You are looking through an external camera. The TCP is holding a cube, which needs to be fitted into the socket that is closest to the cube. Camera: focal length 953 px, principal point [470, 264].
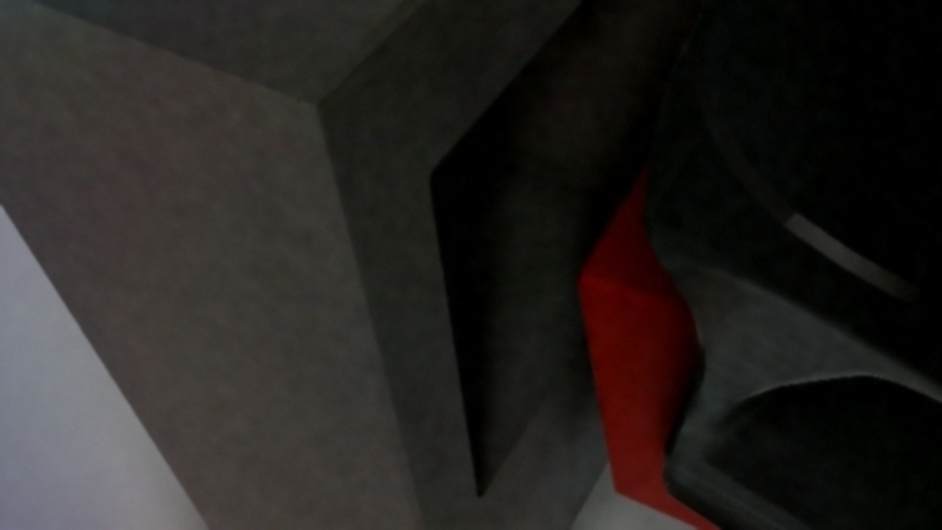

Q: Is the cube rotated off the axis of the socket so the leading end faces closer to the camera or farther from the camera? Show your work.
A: If it were straight, the cube would be seen about 78° from end-on
It's seen about 74° from end-on
Its back end leans 78 - 74 = 4° closer to the camera, so its leading end points farther from the camera
Answer: farther
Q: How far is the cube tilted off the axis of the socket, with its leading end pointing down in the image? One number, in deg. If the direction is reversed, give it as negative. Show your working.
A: Leading end at [676, 255]
10 mm back along its center line: [749, 277]
If it were straight, that would be at [748, 282]
The difference has a component of 5.0 px up in the image
At about 7.8 px/mm, that's 5.0 / 7.8 = 0.6 mm
Its back end leans asin(0.6 / 10) = 3° that way, so its leading end points down in the image
Answer: 3
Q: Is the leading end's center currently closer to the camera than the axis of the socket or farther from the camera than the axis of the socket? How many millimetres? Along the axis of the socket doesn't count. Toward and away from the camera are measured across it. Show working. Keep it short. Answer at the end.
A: Leading end at [676, 255], socket at [585, 201]
Gap along the axis ≈ 5.3 mm
Pushed straight in, it lands at [639, 241]
Its miss has a component of 65.0 px farther from the camera
Scale that way ≈ 2.29 px/mm
Offset = 65.0 / 2.29 = 28.4 mm
Answer: 28.4 mm farther
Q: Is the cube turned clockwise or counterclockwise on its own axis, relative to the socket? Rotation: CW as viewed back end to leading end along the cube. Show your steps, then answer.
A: Across its leading end, its midline runs from [594, 402] to [744, 132]
Matched to the socket, that would run from [593, 394] to [744, 142]
So it's rolled about 4° counterclockwise
Answer: counterclockwise
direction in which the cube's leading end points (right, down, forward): [-0.84, -0.29, 0.45]
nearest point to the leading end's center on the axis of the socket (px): [629, 217]
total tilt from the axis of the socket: 5 degrees
